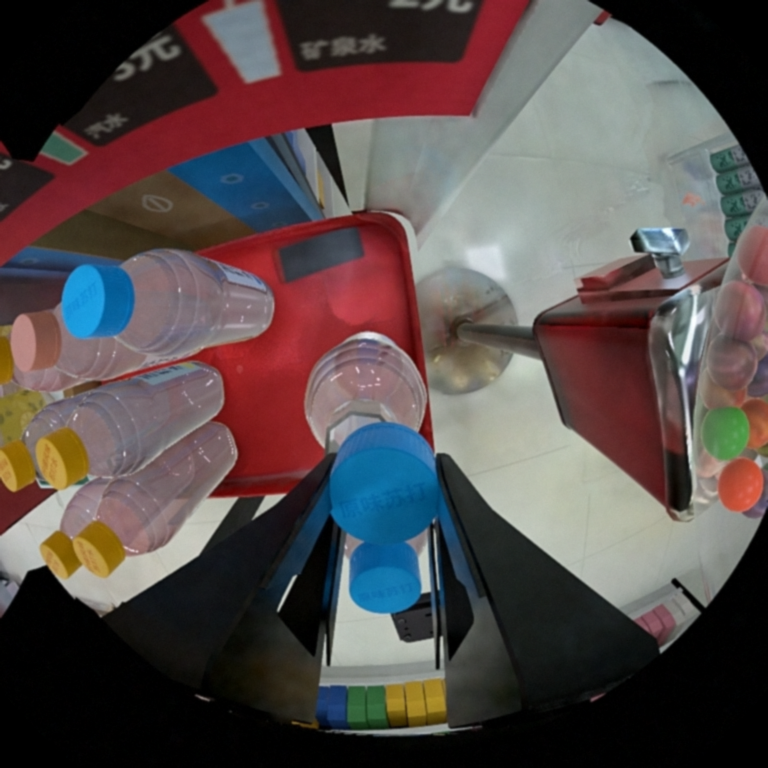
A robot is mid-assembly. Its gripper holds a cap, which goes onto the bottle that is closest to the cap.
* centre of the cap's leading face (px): (385, 469)
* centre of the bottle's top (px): (361, 447)
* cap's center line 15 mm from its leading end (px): (383, 493)
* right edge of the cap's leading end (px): (435, 470)
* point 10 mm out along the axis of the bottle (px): (360, 459)
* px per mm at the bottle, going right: 3.1
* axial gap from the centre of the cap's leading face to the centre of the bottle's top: 0.83 cm
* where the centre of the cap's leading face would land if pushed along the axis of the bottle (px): (384, 459)
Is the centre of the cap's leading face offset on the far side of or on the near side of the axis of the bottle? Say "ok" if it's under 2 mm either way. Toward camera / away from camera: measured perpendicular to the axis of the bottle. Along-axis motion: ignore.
far side
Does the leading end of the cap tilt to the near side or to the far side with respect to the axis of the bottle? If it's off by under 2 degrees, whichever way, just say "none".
none
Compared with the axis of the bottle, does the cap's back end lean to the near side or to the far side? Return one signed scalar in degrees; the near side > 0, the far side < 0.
1
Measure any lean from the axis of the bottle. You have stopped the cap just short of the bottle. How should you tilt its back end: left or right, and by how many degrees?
Right, 4°
